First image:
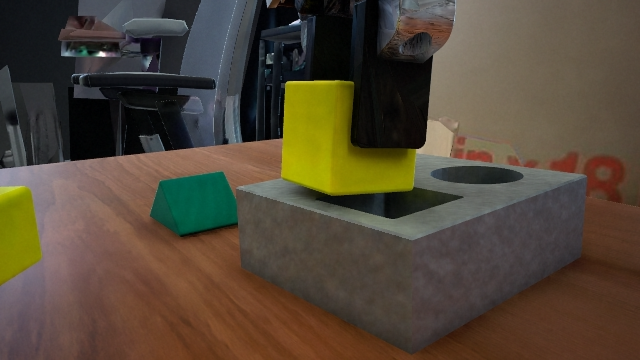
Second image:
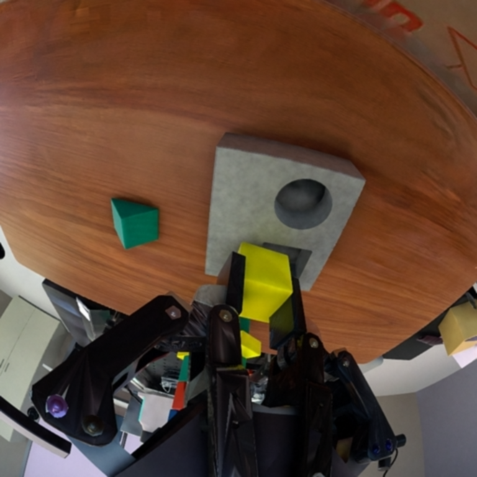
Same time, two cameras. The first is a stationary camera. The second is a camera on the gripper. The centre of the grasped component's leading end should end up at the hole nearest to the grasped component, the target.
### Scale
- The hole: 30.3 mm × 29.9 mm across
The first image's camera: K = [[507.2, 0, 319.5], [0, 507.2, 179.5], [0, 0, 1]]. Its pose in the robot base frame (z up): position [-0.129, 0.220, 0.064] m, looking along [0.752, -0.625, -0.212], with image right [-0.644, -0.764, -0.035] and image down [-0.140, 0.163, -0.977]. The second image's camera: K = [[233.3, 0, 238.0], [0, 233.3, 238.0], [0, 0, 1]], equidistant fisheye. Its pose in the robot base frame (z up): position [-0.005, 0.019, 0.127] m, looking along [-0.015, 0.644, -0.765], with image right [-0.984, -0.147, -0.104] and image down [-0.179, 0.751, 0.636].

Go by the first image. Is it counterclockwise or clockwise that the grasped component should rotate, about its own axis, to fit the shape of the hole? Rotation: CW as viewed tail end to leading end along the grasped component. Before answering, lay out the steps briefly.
Across its leading end, its midline runs from (303, 187) to (383, 183)
Matched to the hole, that would run from (307, 188) to (378, 182)
So it's rolled about 9° clockwise
=> counterclockwise
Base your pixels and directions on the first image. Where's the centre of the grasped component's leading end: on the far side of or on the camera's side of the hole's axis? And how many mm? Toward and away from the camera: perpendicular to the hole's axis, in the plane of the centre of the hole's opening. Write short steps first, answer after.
The first image: leading end at (345, 185), hole at (388, 198)
The second image: leading end at (256, 265), hole at (281, 264)
Let g be the gap along the axis, d the offset away from the first image's camera, and s the offset to the right in the first image
s ≈ -12.4 mm
In the first image it looks 3.7 mm out along the axis: 0.97 g + 0.25 d + 0.01 s = 3.7
In the second image it looks 0.2 mm out along the axis: 0.72 g - 0.62 d - 0.32 s = 0.2
Solving: g = 1.8 mm, d = 8.2 mm
=> far side, 8.2 mm
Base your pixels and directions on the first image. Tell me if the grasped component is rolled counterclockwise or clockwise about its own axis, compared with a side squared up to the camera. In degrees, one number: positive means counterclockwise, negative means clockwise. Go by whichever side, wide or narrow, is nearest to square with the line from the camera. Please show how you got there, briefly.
Across its leading end, its midline runs from (303, 187) to (383, 183)
Square to the camera, that would run from (296, 182) to (394, 188)
So it's rolled about 35° counterclockwise
=> 35
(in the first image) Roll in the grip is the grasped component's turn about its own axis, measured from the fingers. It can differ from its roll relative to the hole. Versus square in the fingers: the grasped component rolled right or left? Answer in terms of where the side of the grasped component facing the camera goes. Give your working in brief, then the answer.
Across its leading end, its midline runs from (303, 187) to (383, 183)
Square in the fingers, that would run from (299, 186) to (387, 184)
So it's rolled about 8° right
=> right
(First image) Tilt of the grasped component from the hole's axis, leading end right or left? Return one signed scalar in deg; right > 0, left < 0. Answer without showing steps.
-5
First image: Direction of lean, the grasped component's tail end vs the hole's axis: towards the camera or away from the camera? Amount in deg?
away, 4 deg
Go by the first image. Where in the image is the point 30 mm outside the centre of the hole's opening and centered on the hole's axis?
(387, 89)
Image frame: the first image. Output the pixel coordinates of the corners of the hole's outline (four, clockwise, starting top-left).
(313, 199), (385, 181), (465, 196), (392, 220)
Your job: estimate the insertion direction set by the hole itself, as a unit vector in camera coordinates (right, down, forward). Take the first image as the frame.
[0.03, 0.98, 0.21]
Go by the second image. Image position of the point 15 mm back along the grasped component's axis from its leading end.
(256, 283)
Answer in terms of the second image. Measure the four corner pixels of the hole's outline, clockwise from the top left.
(263, 241), (312, 250), (296, 283), (252, 276)
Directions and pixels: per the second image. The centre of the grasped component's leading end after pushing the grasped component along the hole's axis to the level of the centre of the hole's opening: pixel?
(257, 263)
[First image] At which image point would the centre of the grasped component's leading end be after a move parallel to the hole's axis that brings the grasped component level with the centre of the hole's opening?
(345, 191)
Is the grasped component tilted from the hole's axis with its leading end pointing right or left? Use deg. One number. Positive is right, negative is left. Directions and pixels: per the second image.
-2
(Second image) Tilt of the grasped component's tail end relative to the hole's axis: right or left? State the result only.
right
